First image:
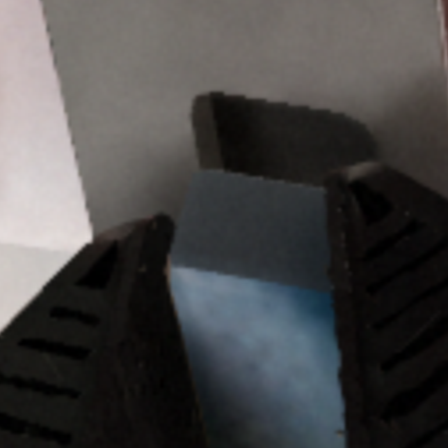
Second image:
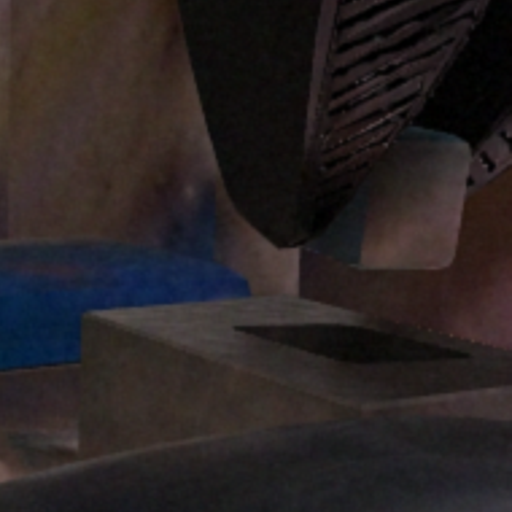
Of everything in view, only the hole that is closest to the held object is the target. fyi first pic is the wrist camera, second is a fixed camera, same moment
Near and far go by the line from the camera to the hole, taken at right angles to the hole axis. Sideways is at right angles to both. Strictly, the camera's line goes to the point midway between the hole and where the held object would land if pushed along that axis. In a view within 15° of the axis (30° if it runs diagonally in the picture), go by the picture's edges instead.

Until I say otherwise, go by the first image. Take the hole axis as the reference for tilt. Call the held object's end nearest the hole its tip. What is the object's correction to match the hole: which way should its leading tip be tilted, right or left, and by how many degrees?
Right, 3 degrees
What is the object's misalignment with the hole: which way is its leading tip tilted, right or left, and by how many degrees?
Left, 3 degrees
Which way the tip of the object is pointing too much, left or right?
It points too much to the left.
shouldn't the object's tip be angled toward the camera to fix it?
no
